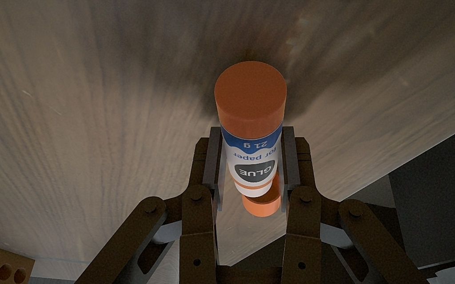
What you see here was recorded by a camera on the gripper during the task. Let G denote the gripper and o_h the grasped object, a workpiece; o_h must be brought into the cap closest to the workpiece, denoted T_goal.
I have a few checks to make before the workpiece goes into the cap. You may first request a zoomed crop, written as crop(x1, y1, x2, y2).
crop(180, 80, 340, 240)
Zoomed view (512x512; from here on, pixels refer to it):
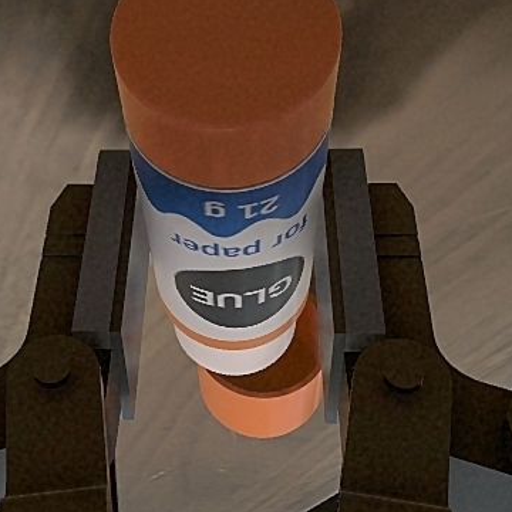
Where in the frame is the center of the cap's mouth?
[262, 333]
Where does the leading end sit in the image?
[234, 316]
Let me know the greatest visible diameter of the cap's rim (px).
125
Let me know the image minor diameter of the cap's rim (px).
111
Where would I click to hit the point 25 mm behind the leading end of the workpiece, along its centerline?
[232, 268]
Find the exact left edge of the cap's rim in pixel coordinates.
[200, 333]
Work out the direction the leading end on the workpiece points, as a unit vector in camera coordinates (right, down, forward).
[0.08, 0.45, 0.89]
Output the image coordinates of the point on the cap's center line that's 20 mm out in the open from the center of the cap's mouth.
[263, 289]
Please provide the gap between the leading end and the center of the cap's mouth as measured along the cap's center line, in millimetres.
4
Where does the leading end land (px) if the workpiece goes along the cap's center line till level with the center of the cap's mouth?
[234, 325]
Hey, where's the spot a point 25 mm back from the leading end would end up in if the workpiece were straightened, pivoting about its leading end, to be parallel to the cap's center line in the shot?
[232, 257]
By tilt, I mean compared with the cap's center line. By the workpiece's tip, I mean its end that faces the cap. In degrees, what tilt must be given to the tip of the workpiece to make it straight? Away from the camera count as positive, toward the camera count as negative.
-5°
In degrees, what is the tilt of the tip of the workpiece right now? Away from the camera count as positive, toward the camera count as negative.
+5°
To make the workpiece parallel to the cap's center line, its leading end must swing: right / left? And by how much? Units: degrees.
0 degrees
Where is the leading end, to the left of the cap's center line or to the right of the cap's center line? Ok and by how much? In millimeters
6 mm left
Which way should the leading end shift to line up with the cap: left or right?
Right
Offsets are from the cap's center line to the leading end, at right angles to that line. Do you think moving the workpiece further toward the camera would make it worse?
No
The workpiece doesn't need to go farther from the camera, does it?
No, it doesn't.
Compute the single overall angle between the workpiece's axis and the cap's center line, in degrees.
5
